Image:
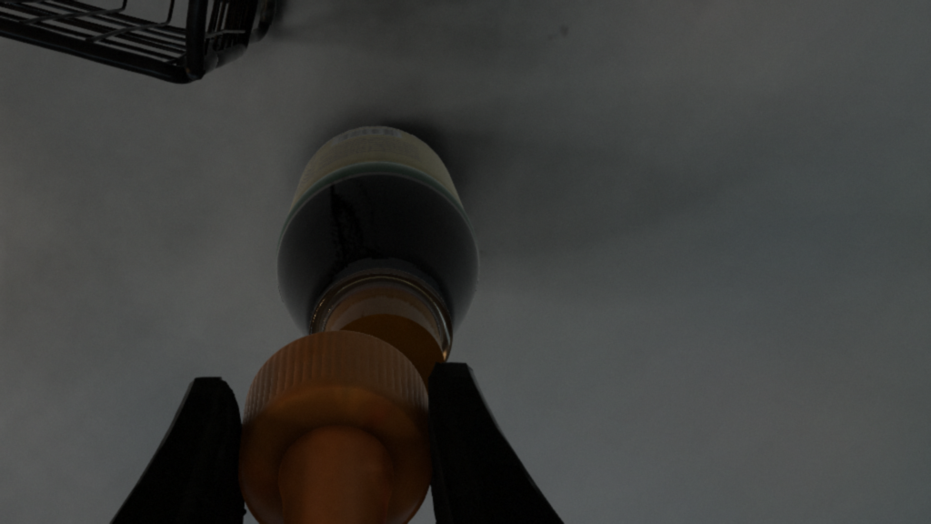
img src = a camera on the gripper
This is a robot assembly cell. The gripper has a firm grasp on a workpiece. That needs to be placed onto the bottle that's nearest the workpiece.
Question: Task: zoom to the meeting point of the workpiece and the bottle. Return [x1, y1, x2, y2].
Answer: [130, 154, 500, 524]
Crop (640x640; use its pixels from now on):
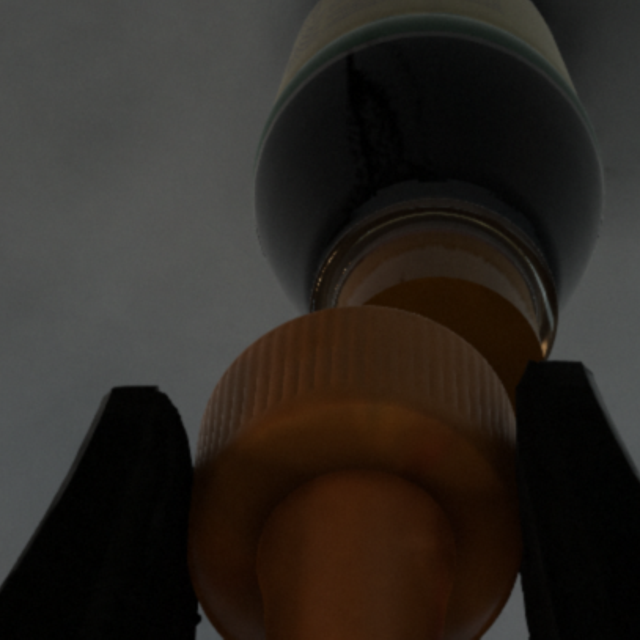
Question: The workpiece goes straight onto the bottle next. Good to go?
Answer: Not yet. Shift the workpiece 8.1 mm right and 3.1 mm to the far side. Then guide it straight on.
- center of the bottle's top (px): (437, 378)
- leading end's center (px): (360, 448)
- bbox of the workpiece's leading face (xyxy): [199, 302, 516, 585]
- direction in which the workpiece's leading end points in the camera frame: [-0.12, -0.30, 0.95]
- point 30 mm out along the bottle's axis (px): (441, 507)
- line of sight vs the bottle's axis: 25°
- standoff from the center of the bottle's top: 23.6 mm
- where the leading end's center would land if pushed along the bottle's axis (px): (366, 353)
